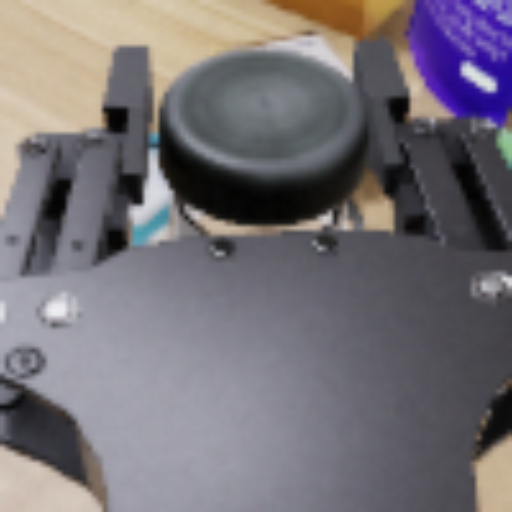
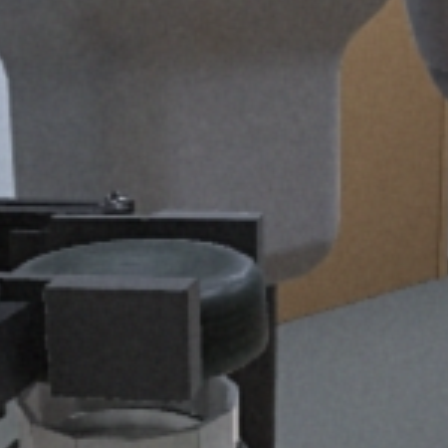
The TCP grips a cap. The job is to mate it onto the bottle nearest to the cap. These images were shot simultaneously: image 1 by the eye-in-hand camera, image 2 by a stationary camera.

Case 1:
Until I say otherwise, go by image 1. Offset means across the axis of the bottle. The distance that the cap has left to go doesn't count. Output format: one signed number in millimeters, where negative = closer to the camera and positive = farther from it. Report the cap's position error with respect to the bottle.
2
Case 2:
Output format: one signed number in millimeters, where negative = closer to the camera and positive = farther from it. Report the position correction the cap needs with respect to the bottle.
-2
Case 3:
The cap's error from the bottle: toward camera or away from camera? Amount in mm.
Away from camera, 2 mm.
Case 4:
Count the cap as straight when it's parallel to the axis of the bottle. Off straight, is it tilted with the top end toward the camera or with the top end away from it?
Top toward
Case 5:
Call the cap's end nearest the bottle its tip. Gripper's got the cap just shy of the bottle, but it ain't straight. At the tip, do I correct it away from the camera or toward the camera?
Toward
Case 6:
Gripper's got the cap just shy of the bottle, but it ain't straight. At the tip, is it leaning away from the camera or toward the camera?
Away
